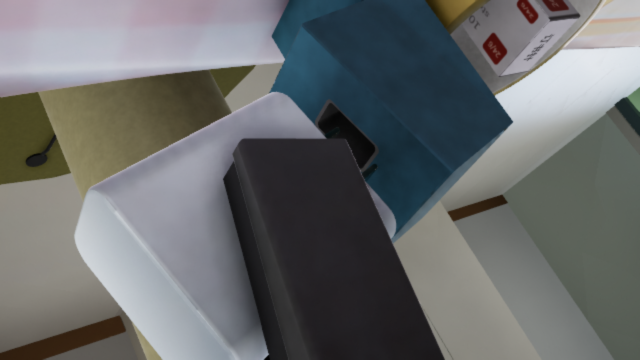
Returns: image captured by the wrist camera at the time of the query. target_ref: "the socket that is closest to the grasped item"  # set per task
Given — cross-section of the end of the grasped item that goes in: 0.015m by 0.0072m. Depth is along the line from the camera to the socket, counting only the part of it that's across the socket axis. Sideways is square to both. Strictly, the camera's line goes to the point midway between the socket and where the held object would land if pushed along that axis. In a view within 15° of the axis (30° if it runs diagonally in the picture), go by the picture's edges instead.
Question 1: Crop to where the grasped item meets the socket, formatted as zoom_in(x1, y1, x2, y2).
zoom_in(190, 30, 470, 310)
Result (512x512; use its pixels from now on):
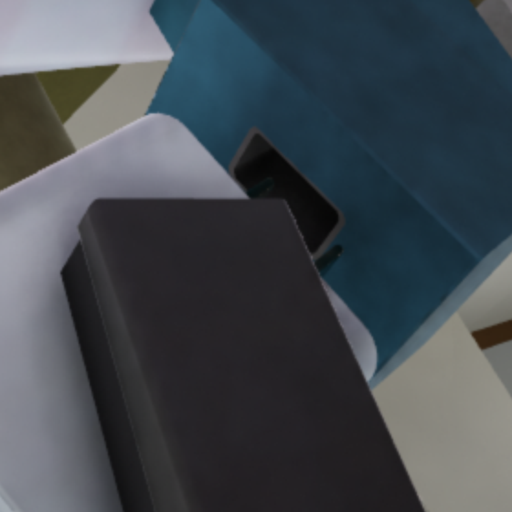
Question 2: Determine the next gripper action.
Shift the grasped item 5 mm toward the top of the picture and 2 mm to the far side. Then guide it straight in.
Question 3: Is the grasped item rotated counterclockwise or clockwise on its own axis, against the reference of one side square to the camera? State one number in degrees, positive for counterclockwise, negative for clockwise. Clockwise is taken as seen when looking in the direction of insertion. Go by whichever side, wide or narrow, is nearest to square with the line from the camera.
+14
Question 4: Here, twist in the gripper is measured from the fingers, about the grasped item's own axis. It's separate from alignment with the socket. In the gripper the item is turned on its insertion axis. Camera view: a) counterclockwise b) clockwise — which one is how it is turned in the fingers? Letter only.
a
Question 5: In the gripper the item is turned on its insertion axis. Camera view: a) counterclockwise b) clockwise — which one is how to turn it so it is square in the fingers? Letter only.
b
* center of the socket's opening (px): (284, 194)
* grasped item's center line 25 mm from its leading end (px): (179, 306)
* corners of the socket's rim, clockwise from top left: (256, 130), (342, 216), (312, 256), (231, 173)
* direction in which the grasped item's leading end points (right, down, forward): [0.62, -0.43, 0.66]
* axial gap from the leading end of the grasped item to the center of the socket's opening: 3 mm
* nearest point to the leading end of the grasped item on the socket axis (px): (272, 201)
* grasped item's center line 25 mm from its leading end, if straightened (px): (178, 302)
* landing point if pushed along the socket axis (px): (310, 217)
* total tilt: 1 degree
